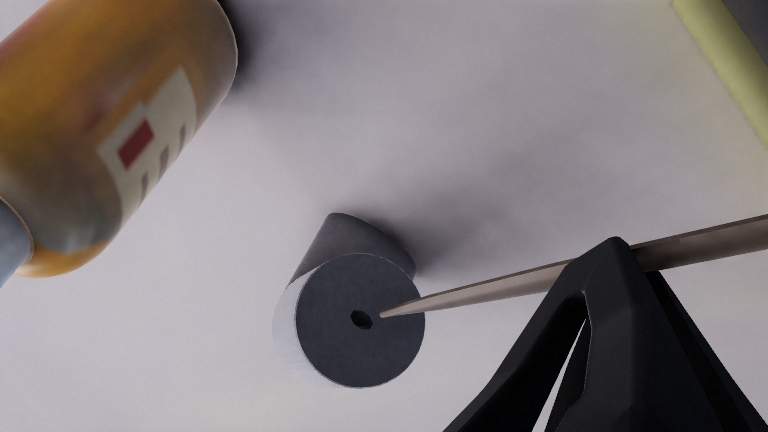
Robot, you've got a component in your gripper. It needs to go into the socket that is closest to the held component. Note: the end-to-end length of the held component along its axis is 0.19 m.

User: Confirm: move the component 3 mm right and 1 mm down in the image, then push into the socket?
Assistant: Not yet. That move goes the wrong way. Tilt the component's tail end 9° left, pivoting on its leading end. Shift the component 3 mm left and 1 mm down in the image. Then push it straight in.
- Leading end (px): (383, 313)
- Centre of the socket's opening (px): (361, 319)
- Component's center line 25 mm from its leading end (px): (419, 305)
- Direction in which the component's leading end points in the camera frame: [-0.41, 0.18, 0.89]
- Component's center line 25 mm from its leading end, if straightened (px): (406, 307)
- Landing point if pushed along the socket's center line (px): (371, 316)
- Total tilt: 9°
